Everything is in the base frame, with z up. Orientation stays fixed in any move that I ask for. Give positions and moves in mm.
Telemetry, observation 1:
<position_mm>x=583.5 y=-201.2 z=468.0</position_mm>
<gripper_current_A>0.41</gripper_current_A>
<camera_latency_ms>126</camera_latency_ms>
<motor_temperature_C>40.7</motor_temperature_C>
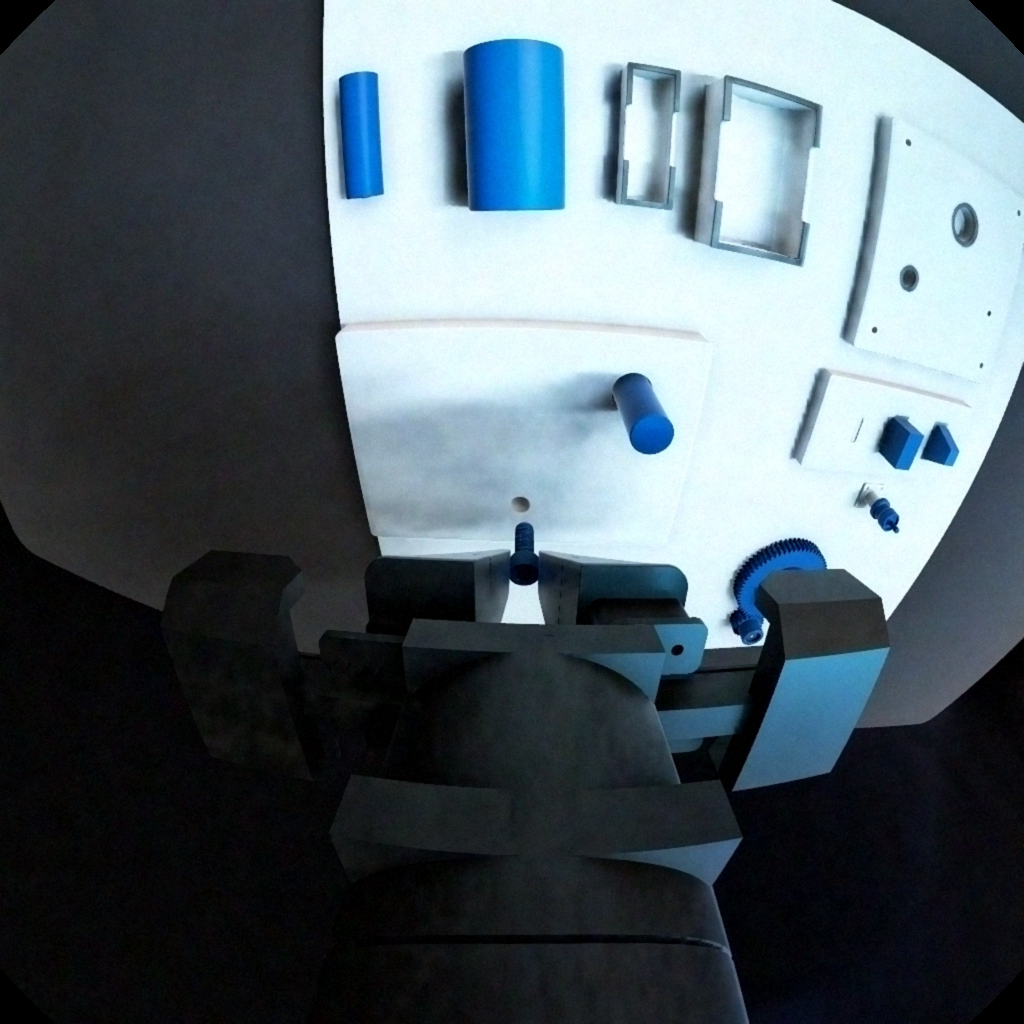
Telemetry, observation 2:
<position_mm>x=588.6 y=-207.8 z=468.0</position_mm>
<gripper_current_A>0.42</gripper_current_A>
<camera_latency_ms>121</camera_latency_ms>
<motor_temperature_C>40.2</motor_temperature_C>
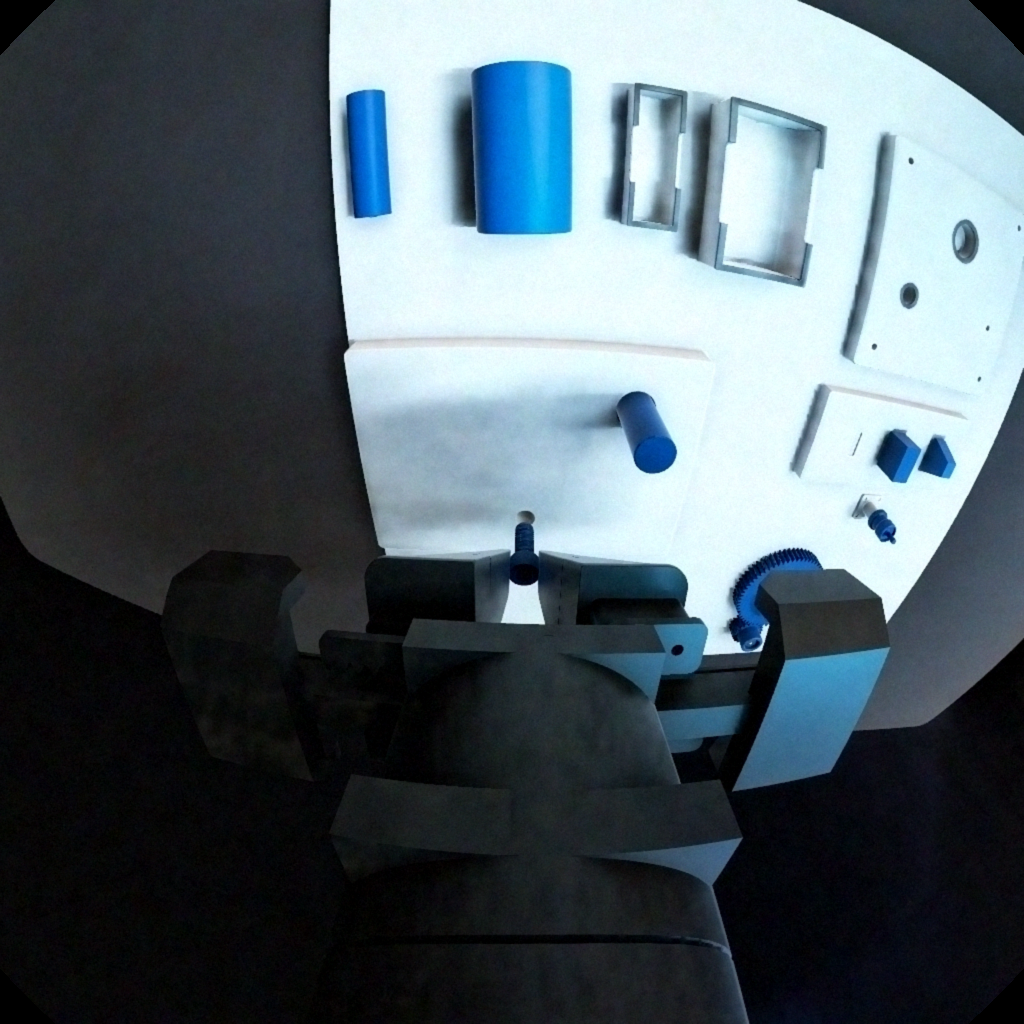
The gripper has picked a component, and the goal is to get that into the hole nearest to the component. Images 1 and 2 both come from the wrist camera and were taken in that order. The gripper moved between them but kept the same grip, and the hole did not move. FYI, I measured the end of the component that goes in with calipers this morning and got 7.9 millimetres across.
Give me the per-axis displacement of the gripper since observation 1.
x=5.1 y=-6.6 z=0.0
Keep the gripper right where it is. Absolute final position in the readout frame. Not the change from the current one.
x=588.6 y=-207.8 z=468.0
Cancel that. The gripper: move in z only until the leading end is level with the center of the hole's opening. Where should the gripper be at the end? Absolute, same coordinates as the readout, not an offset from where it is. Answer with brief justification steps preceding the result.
Now at x=588.6 y=-207.8 z=468.0
Move by x=0.0 y=0.0 z=-18.4
x: 588.6 + 0.0 = 588.6
y: -207.8 + 0.0 = -207.8
z: 468.0 - 18.4 = 449.6
Answer: x=588.6 y=-207.8 z=449.6
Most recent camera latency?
121 ms
